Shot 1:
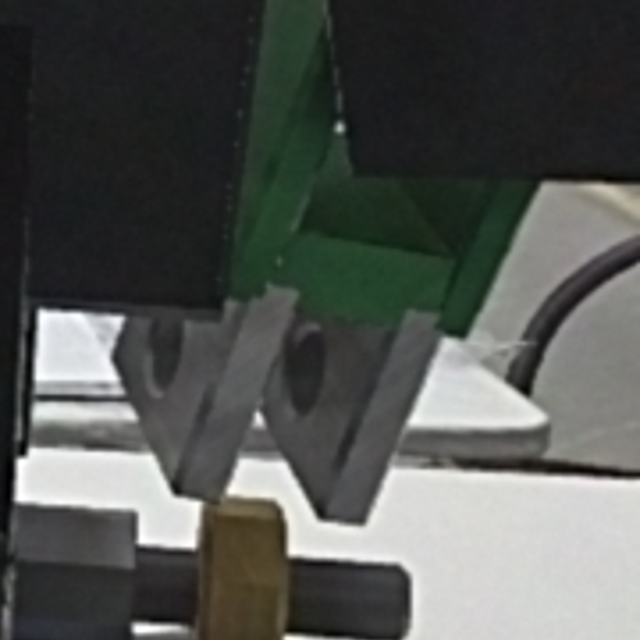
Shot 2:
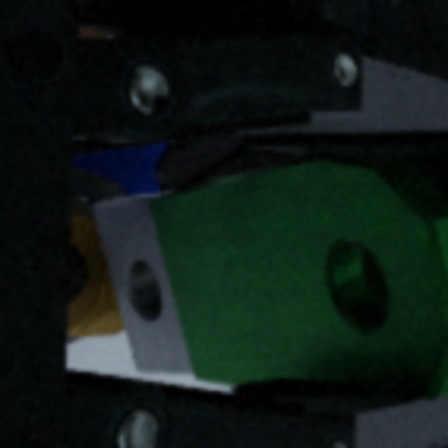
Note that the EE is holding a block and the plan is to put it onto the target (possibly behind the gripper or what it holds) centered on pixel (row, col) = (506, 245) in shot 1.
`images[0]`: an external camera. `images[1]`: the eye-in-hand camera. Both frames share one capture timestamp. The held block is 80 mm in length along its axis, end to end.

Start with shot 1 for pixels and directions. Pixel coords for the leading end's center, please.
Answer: [231, 443]

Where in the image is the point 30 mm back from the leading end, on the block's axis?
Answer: [334, 169]

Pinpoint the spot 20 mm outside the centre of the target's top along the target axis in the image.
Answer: [256, 307]

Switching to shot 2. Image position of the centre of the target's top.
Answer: [133, 285]

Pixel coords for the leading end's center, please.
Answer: [183, 273]

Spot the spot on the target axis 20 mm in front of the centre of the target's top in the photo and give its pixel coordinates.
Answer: [232, 314]

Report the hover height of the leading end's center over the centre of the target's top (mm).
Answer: 7.1 mm

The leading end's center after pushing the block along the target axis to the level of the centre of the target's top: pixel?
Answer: [149, 263]

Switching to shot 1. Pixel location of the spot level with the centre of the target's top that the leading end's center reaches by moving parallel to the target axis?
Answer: [227, 514]

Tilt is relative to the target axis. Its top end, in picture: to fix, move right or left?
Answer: left

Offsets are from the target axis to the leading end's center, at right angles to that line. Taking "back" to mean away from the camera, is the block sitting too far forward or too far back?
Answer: too far forward

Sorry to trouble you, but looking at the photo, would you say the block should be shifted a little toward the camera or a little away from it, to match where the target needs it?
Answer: away

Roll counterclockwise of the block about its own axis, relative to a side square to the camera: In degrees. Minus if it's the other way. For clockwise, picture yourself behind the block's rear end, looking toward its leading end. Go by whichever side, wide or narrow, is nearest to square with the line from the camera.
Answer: 25

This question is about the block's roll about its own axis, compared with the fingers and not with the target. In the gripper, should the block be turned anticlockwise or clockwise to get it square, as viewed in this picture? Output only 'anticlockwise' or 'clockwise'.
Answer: clockwise

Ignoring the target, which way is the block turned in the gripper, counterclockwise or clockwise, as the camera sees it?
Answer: It's turned counterclockwise in the gripper.

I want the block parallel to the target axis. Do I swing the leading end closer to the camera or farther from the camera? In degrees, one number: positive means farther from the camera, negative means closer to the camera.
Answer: -13

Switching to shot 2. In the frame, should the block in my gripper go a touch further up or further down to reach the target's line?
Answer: down

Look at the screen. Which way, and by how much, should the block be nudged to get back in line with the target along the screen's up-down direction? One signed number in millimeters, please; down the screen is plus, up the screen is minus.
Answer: +3.8 mm
